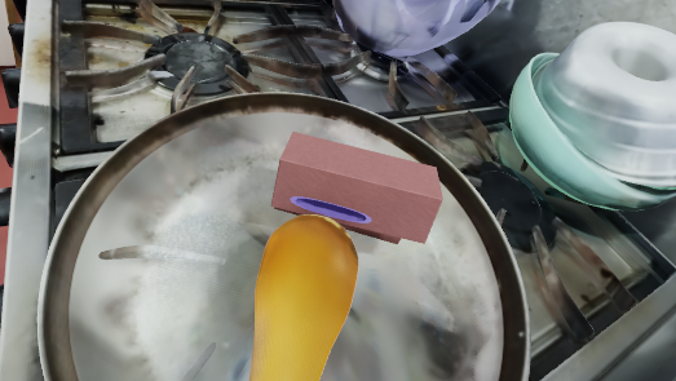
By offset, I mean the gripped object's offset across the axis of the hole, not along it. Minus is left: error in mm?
-4.1 mm
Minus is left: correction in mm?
4.1 mm
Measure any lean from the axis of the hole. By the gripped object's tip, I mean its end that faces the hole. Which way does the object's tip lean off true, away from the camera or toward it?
Away
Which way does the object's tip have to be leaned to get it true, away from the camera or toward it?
Toward
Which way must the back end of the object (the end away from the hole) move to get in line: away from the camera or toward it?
Away from the camera
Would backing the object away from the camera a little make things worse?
No
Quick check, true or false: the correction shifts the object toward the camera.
False
